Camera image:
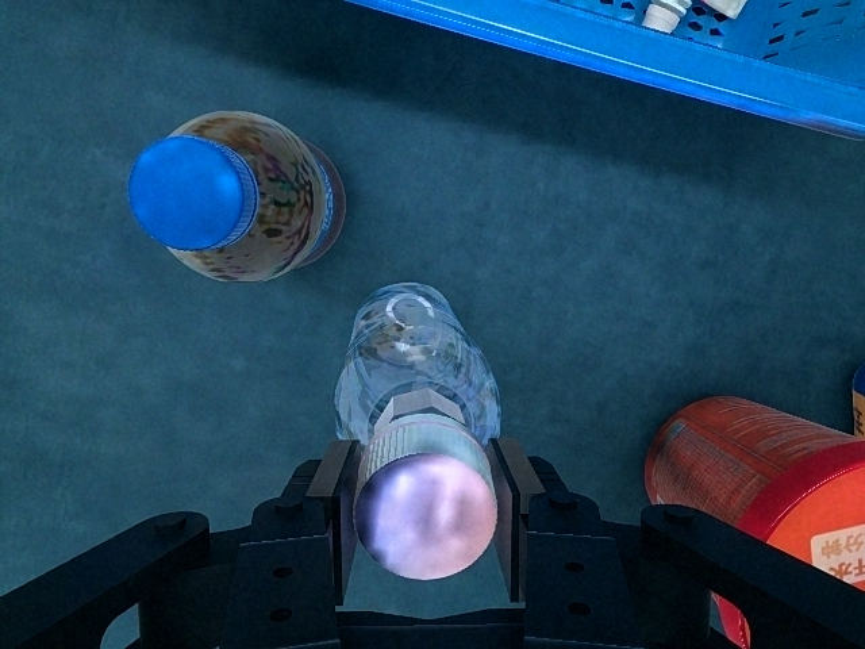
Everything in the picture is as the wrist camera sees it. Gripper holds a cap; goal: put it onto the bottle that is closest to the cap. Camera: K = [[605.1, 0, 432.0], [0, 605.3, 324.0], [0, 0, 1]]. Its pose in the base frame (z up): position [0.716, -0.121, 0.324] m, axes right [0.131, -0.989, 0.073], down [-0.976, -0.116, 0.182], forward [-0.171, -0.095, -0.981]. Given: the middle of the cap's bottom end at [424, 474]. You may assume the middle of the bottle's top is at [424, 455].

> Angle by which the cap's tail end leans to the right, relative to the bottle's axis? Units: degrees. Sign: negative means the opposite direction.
-3
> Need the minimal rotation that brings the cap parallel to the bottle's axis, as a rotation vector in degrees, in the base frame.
[3, 4, 0]
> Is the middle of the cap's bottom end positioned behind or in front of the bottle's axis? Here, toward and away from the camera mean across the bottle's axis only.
behind
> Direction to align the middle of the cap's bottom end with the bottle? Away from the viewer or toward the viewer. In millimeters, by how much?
toward, 0.8 mm
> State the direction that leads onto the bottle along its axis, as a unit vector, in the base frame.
[0.00, 0.00, -1.00]
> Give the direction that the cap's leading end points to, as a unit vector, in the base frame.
[0.06, -0.05, -1.00]
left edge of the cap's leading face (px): [359, 482]
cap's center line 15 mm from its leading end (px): [425, 506]
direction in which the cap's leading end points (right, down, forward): [-0.02, -0.24, 0.97]
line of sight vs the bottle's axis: 23 degrees
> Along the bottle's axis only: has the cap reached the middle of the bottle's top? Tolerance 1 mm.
no
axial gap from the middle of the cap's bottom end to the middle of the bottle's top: 9.9 mm
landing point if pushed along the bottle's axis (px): [422, 458]
